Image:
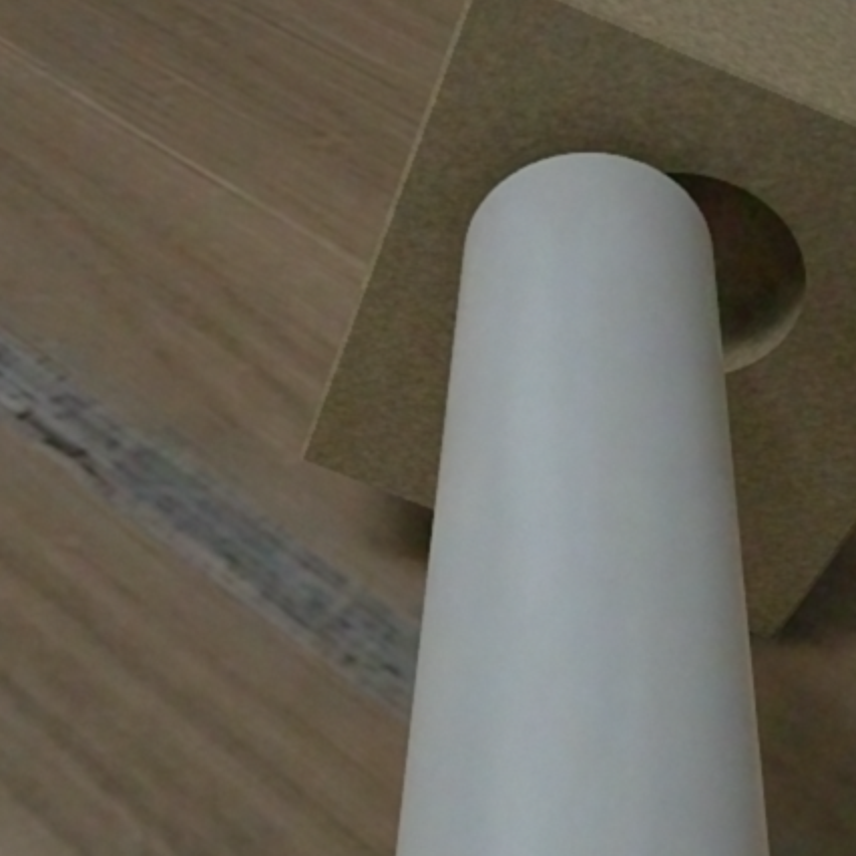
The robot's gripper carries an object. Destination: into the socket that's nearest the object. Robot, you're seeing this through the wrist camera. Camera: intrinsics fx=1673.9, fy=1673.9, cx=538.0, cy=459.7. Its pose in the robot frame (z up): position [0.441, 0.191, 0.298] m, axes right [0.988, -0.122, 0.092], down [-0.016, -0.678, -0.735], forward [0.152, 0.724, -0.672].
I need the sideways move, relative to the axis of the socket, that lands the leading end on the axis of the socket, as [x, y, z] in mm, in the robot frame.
[15.3, -4.6, -8.3]
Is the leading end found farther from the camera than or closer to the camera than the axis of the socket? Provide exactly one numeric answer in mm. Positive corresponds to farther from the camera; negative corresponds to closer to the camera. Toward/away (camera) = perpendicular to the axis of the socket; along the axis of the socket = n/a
-8
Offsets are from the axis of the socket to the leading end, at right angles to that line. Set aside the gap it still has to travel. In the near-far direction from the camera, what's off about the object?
It's too near the camera.
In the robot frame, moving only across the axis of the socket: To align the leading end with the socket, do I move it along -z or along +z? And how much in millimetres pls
8 mm -z
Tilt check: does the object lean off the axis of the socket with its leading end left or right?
left
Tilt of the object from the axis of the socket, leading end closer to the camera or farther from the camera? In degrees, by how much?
2° farther
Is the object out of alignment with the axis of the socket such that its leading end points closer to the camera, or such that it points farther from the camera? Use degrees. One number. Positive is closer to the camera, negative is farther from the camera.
-2
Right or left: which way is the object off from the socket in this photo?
It's off to the left.
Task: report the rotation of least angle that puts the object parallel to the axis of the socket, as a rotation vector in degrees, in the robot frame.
[2, -1, -8]
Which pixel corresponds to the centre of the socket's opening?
(681, 279)
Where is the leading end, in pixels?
(588, 256)
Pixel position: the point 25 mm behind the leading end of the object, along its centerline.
(587, 345)
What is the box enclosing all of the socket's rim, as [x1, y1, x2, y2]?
[560, 172, 806, 377]
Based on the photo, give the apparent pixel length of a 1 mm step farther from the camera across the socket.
4.7
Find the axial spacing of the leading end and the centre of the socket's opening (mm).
10
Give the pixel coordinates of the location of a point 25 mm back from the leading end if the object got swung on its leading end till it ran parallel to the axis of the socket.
(564, 346)
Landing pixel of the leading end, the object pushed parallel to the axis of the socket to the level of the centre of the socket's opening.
(596, 224)
